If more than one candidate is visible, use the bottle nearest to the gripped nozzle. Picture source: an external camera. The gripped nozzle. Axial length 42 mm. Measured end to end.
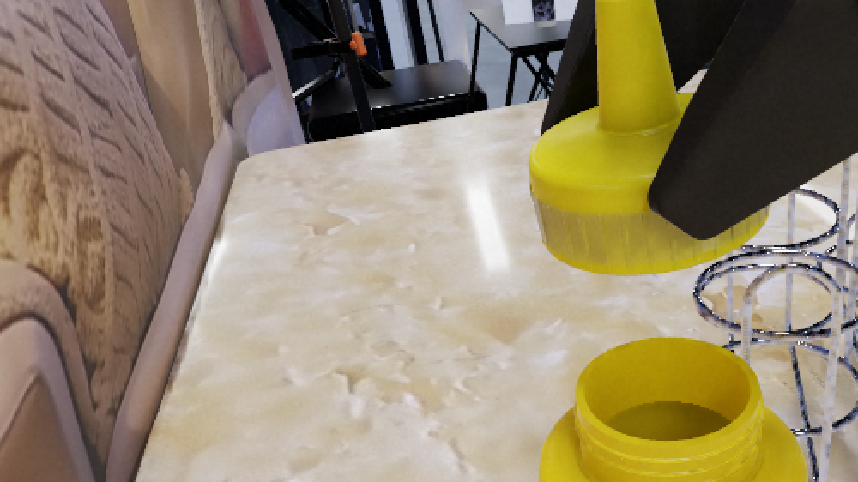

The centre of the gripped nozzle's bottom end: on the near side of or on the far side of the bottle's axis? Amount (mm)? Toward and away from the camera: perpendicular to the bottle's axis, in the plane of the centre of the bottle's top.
far side, 17.9 mm

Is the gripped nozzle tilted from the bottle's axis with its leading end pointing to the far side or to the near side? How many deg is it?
far side, 3°

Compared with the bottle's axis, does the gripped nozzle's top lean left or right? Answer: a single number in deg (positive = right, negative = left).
-5

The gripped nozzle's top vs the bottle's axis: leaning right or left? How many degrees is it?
left, 5°

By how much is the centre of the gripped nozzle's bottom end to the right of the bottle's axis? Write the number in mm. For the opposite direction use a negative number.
-1.1

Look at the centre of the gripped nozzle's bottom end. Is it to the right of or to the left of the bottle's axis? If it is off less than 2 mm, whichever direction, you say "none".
none
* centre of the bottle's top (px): [665, 386]
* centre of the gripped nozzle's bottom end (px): [652, 216]
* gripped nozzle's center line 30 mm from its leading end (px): [628, 37]
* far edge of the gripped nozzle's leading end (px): [650, 170]
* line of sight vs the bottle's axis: 53°
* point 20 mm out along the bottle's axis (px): [661, 280]
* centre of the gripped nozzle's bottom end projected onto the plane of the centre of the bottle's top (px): [657, 328]
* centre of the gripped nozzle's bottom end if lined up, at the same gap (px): [661, 265]
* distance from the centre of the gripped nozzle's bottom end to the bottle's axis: 17.9 mm
